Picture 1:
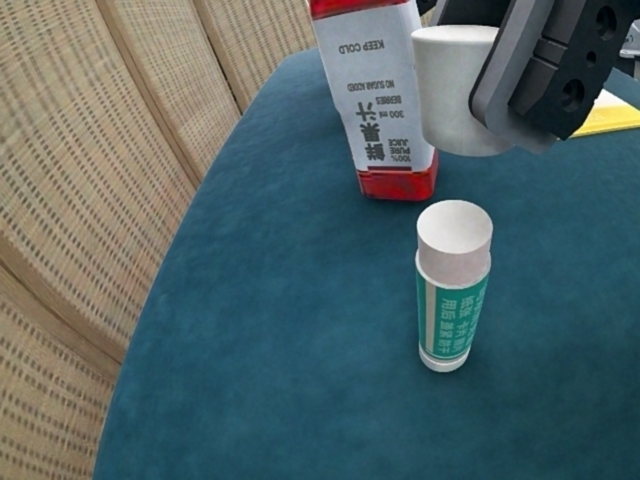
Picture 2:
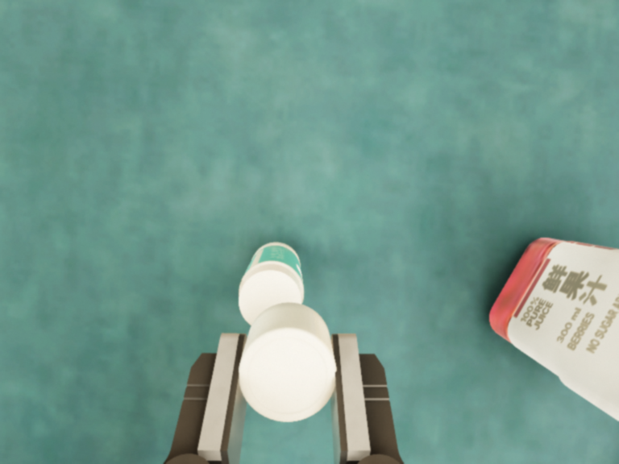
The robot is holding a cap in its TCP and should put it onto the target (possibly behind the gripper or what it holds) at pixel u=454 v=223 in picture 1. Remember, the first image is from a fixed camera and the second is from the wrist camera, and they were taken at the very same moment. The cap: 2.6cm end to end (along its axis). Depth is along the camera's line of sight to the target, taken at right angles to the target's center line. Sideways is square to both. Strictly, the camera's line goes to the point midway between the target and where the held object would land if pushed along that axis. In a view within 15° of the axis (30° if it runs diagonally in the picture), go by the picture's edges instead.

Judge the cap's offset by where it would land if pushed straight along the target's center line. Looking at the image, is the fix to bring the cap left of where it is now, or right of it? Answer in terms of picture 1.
The fix is to bring it left.
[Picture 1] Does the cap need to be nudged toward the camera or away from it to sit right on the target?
Toward it
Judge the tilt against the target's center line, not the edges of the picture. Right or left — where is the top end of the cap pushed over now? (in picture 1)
It is pushed over to the right.
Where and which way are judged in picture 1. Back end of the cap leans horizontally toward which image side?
Right
